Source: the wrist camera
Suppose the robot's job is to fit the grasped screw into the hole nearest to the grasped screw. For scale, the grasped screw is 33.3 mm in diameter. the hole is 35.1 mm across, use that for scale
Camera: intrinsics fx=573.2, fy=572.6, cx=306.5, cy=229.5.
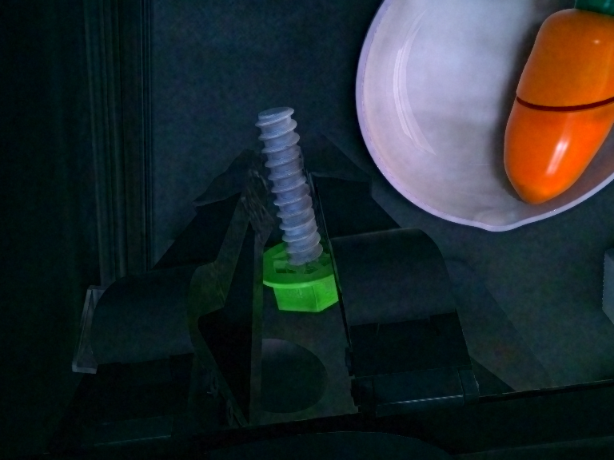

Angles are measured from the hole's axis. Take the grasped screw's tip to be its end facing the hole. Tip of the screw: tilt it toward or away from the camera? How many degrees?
Away, 2°

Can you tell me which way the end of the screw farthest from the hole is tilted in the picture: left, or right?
Left

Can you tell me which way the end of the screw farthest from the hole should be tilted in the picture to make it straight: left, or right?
Right

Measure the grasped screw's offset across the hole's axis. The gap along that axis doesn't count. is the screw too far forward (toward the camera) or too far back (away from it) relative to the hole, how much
too far back, 10 mm

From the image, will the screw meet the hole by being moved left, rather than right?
Yes

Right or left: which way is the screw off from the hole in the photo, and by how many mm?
Right, 7 mm

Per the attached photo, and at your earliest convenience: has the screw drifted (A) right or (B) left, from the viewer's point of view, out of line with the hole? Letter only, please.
A
